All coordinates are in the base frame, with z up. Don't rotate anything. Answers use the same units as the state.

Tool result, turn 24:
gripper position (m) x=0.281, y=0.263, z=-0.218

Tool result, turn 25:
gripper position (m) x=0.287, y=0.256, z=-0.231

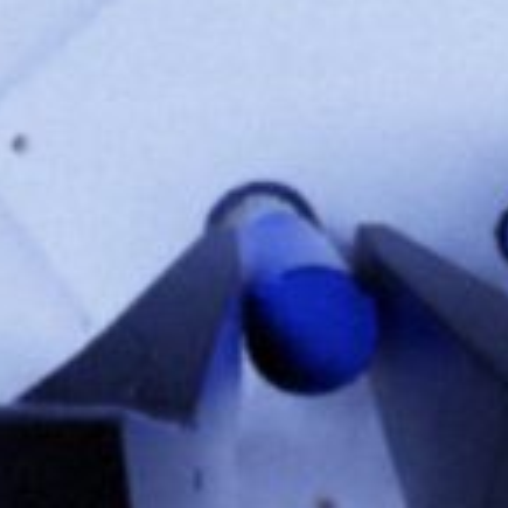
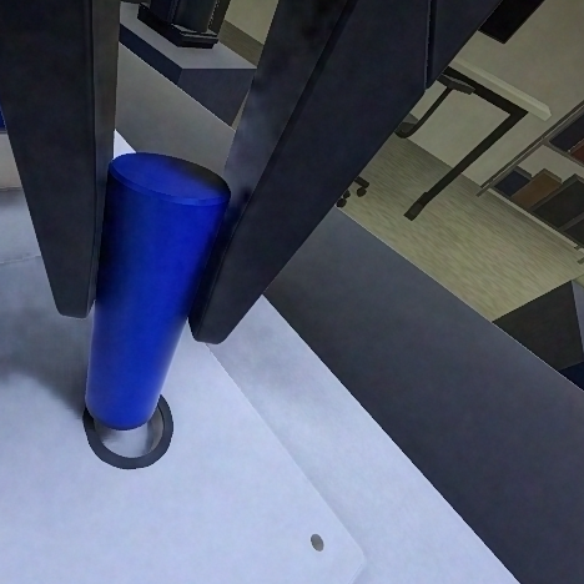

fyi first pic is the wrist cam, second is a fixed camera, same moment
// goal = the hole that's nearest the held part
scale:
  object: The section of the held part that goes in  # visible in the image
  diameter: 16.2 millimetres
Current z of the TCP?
-0.231
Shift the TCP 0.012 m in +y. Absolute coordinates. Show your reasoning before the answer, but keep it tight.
Now at x=0.287, y=0.256, z=-0.231
Move by x=0.000, y=0.012, z=0.000
x: 0.287 + 0.000 = 0.287
y: 0.256 + 0.012 = 0.268
z: -0.231 + 0.000 = -0.231
=> x=0.287, y=0.268, z=-0.231
